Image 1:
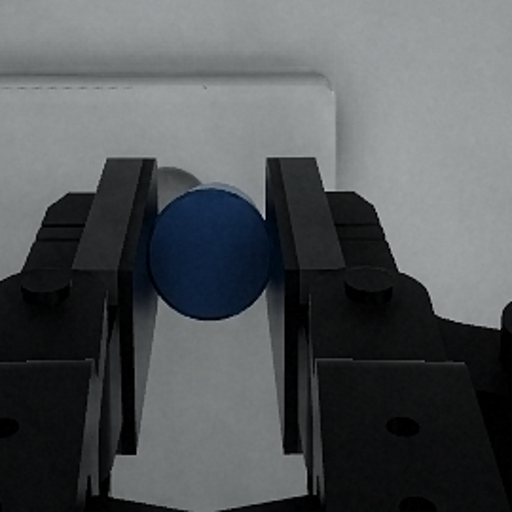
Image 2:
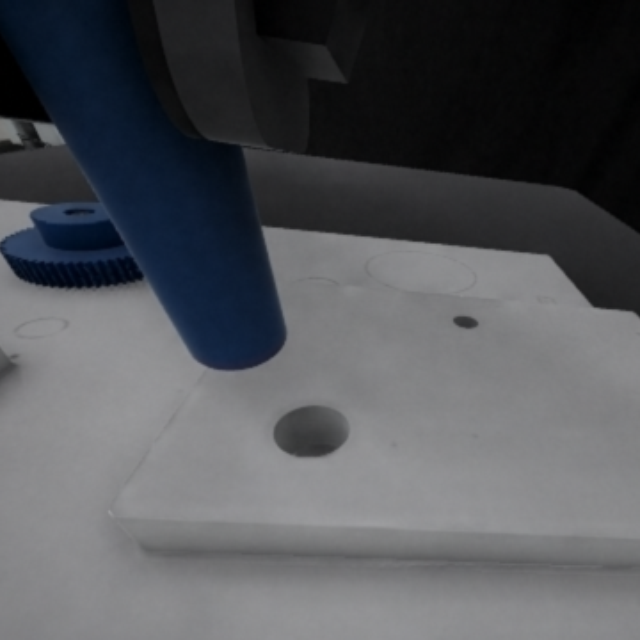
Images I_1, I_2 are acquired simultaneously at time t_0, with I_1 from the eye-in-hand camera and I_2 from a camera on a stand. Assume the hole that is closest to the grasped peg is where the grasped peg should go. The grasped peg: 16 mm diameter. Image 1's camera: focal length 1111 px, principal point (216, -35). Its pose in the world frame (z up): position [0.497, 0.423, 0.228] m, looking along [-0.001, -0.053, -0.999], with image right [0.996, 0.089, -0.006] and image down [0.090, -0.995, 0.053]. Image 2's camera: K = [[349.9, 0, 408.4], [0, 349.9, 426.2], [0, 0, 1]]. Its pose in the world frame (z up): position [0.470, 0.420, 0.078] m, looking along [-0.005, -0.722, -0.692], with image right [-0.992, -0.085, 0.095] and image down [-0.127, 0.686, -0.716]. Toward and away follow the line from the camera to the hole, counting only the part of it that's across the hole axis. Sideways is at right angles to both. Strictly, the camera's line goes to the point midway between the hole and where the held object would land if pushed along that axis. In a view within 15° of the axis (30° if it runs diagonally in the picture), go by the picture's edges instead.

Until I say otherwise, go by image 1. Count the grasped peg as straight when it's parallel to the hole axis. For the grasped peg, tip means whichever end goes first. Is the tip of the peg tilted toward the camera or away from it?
away

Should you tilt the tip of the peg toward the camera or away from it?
toward

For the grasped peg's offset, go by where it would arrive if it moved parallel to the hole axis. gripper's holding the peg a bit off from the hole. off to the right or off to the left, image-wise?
to the right

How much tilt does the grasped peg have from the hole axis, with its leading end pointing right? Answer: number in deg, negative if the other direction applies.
1.9

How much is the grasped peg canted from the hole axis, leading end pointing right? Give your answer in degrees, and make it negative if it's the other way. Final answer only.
1.9

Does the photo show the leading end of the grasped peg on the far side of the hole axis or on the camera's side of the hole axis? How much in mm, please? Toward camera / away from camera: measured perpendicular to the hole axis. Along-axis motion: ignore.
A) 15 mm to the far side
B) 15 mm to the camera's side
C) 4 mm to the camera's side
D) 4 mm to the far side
C

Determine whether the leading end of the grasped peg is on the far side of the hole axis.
no
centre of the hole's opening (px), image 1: (167, 211)
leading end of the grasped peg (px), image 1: (215, 231)
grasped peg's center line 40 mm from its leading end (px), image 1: (211, 248)
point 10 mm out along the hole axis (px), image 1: (164, 226)
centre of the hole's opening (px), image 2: (312, 429)
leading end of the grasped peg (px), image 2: (239, 337)
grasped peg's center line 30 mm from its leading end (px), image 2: (148, 112)
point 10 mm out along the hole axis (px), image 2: (308, 395)
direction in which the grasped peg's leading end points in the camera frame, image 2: [-0.10, 0.54, 0.84]
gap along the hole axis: 25 mm
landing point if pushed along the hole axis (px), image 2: (266, 437)
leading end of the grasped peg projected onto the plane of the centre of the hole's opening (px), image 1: (216, 193)
